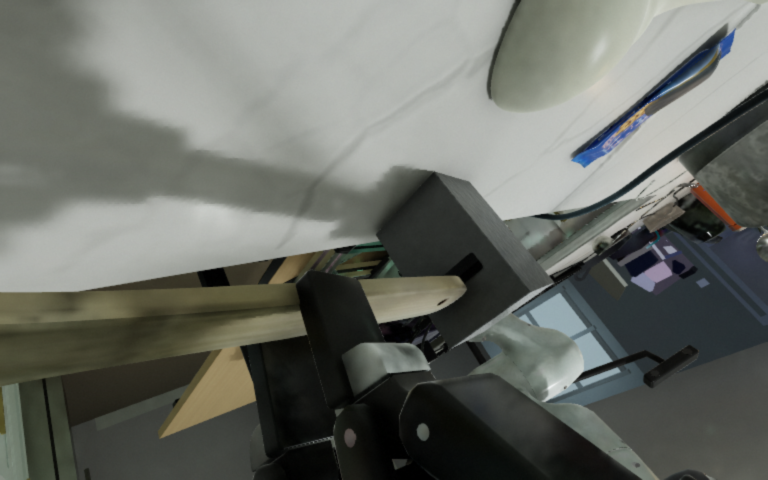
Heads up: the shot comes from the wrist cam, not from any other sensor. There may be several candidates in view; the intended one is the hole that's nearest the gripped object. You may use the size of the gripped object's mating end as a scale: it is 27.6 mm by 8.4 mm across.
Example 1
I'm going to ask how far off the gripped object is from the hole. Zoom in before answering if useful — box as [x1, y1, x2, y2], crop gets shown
[320, 190, 520, 390]
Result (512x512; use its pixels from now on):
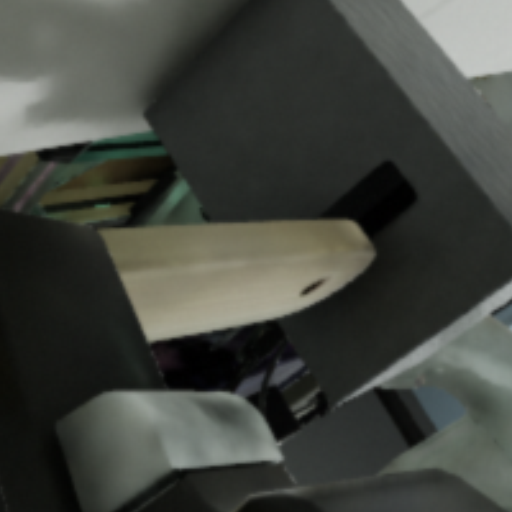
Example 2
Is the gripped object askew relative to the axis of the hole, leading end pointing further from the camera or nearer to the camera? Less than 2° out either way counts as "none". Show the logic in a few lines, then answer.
Leading end at x=341, y=266
50 mm back along its center line: x=231, y=275
If it were straight, that would be at x=216, y=300
The difference has a component of 18.4 px nearer to the camera
At about 4.44 px/mm, that's 18.4 / 4.44 = 4.1 mm
Its rear end leans asin(4.1 / 50) = 5° that way, so its leading end points further from the camera
Answer: Further
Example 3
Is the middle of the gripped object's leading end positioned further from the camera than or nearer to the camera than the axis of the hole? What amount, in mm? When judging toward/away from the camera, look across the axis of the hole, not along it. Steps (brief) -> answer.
Leading end at x=341, y=266, hole at x=355, y=218
Gap along the axis ≈ 2.5 mm
Pushed straight in, it lands at x=346, y=265
Its miss has a component of 19.9 px further from the camera
Scale that way ≈ 3.94 px/mm
Offset = 19.9 / 3.94 = 5.1 mm
Answer: Further, 5.1 mm
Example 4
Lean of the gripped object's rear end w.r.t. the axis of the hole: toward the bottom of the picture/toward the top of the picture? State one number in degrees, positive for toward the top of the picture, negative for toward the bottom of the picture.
4
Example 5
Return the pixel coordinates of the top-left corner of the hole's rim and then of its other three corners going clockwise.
x=295, y=236, x=388, y=156, x=420, y=197, x=323, y=277
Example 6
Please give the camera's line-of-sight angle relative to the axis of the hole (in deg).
27°
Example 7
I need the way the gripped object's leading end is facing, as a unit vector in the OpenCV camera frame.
[0.56, 0.09, 0.82]
